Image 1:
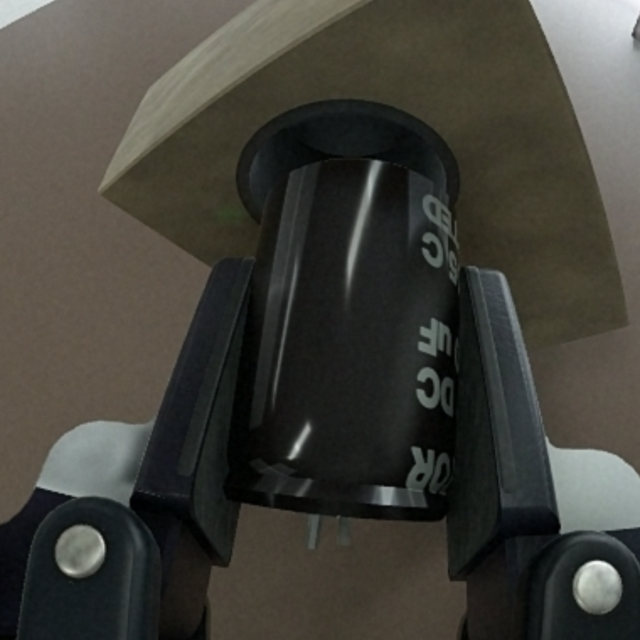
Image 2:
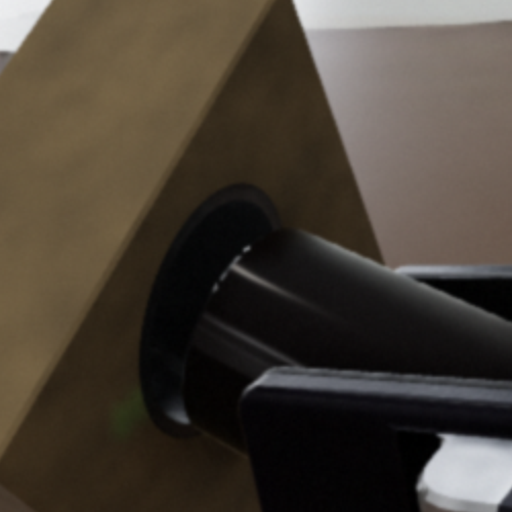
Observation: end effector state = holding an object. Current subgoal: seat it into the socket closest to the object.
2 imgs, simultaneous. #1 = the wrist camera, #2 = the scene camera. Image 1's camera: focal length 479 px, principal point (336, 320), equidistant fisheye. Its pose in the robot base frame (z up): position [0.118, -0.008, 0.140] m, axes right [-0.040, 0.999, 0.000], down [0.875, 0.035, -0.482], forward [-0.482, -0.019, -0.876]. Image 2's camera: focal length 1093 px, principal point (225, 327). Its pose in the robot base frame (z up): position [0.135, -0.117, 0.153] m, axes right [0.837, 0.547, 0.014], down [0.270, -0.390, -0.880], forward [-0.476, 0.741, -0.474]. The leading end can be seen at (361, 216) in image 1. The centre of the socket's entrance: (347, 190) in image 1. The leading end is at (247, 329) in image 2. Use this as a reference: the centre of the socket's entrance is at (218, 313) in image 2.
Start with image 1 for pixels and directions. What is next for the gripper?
Swing the object's rear end 4 degrees to the right and 7 degrees nearer to the camera, pivoting on its leading end. Shift the object 0.22 cm to the left and 0.24 cm nearer to the camera. Then push it straight in.
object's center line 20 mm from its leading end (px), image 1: (349, 337)
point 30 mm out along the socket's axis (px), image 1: (340, 368)
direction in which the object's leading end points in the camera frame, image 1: [0.10, -0.93, 0.36]
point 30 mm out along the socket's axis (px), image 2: (425, 378)
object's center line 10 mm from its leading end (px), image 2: (309, 360)
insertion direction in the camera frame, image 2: [-0.84, -0.27, 0.48]
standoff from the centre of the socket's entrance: 0.33 cm
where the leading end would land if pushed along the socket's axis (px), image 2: (227, 322)
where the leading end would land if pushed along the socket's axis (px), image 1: (361, 201)
